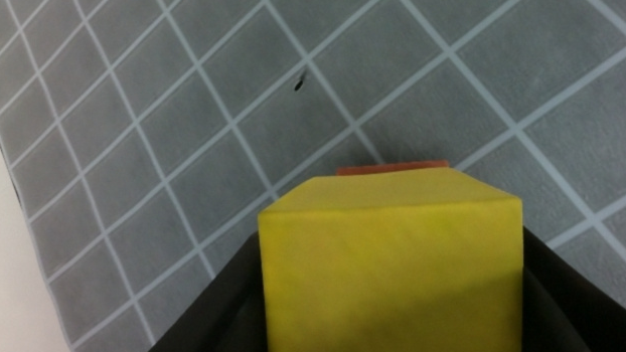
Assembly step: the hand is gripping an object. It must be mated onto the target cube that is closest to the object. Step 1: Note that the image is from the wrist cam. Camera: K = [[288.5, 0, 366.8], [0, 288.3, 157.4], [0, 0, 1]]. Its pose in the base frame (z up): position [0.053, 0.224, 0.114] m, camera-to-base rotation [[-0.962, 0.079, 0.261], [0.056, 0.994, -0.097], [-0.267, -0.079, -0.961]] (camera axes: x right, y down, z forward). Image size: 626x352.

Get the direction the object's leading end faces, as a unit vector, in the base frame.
[0.22, -0.15, -0.96]

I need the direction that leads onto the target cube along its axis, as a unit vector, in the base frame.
[0.00, 0.00, -1.00]

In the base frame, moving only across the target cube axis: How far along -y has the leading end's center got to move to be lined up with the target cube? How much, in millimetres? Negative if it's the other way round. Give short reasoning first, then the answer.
Move right ≈ -0.5 mm, along [-1.00, 0.06, 0.00]
Move toward the bottom of the picture ≈ -2.1 mm, along [0.06, 1.00, 0.00]
y: -0.5 × 0.06 + -2.1 × 1.0 = -2.1 mm
Final answer: +2.1

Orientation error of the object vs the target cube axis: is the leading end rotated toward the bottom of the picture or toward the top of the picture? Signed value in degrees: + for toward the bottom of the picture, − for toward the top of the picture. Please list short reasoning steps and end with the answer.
Leading end at (383, 239)
30 mm back along its center line: (387, 310)
If it were straight, that would be at (340, 278)
The difference has a component of 29.6 px toward the bottom of the picture
At about 6.97 px/mm, that's 29.6 / 6.97 = 4.2 mm
Its rear end leans asin(4.2 / 30) = 8° that way, so its leading end points toward the top of the picture
Final answer: -8

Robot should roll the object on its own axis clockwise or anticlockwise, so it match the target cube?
anticlockwise

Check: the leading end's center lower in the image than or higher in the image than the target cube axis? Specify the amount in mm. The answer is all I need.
Lower, 2.1 mm

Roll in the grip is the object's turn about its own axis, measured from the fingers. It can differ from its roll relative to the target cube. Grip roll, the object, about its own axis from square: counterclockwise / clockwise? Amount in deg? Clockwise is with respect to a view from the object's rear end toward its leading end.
Clockwise, 1°

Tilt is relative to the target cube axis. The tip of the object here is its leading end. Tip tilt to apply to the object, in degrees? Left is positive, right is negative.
-13°

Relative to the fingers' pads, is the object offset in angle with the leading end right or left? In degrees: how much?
0°

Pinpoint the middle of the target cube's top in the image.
(386, 227)

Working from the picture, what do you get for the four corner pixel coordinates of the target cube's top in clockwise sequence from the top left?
(323, 168), (448, 158), (460, 296), (329, 291)

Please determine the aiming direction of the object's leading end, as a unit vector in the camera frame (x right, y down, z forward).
[0.04, -0.06, 1.00]

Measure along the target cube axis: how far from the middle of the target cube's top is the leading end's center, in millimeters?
Unclear from nearly end-on: about 1 to 12 mm. A side view would settle it.

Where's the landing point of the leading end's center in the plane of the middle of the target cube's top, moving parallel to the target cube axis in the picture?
(388, 235)
